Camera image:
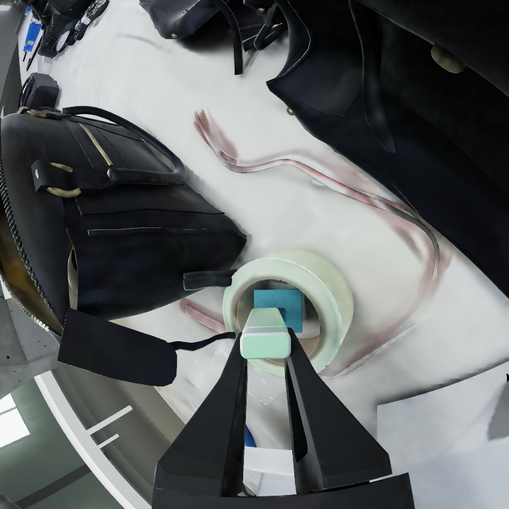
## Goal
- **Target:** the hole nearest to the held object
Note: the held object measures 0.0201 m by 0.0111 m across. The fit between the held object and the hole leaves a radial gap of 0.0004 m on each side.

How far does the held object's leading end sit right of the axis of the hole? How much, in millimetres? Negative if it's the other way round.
-6.9

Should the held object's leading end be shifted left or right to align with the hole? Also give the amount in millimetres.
right, 6.9 mm

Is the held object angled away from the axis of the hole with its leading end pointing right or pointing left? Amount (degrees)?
left, 1°

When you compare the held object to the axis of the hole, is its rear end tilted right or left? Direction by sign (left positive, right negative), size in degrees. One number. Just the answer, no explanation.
-1

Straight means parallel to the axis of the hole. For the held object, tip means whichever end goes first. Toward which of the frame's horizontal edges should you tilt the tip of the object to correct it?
Toward the bottom edge

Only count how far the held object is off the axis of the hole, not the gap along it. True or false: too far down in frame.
False

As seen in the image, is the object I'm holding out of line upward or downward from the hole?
upward
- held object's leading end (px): (265, 315)
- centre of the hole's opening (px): (273, 315)
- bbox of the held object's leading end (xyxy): [250, 307, 279, 323]
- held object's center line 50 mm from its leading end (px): (265, 328)
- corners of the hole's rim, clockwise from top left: (260, 308), (287, 307), (287, 322), (260, 322)
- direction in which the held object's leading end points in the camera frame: [0.04, 0.09, 0.99]

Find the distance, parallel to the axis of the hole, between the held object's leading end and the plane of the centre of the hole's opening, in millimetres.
Can't tell exactly from nearly end-on: about 6 to 28 mm. A look from the side would help.
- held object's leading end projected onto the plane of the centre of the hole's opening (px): (265, 313)
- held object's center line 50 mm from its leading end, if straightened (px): (264, 322)
